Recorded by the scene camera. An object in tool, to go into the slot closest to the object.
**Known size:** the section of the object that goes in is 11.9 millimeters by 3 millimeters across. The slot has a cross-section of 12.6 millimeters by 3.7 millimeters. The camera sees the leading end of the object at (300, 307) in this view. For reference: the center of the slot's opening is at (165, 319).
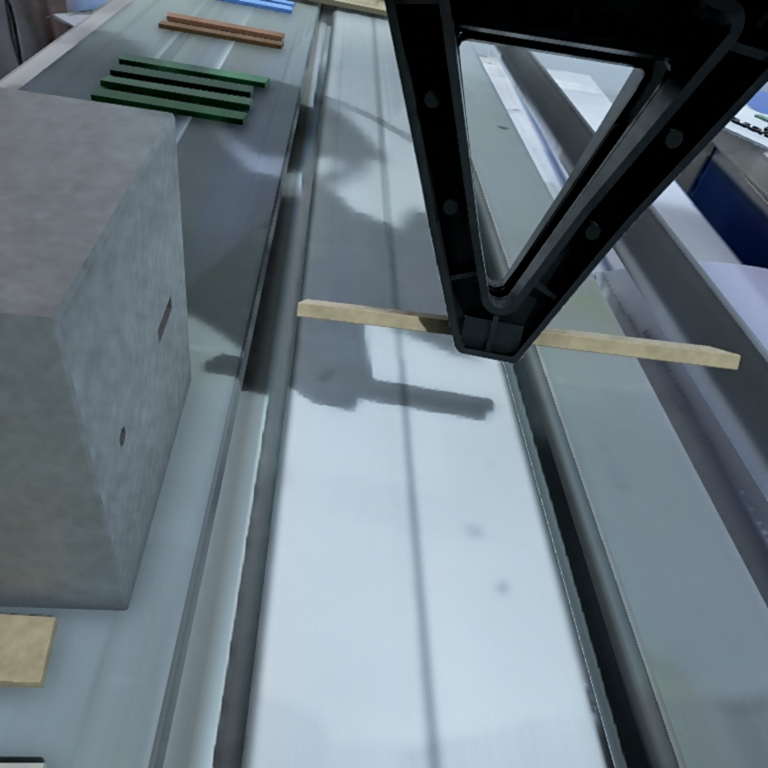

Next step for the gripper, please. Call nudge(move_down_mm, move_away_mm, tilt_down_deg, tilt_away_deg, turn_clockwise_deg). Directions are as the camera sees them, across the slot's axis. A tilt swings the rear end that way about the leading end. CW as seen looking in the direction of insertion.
nudge(5.7, 3.1, -1, 13, -31)

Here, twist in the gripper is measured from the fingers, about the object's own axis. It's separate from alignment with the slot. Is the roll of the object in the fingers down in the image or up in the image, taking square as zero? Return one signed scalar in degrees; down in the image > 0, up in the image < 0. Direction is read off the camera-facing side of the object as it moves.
-14

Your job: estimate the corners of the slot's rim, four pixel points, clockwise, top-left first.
(170, 295), (171, 308), (159, 343), (157, 329)

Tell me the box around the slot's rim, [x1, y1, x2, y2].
[157, 295, 171, 343]

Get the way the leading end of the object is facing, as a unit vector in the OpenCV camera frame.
[-0.99, -0.13, 0.08]

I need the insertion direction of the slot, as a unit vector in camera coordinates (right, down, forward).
[-0.99, -0.09, -0.15]

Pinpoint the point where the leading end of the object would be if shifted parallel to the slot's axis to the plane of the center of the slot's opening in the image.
(163, 292)
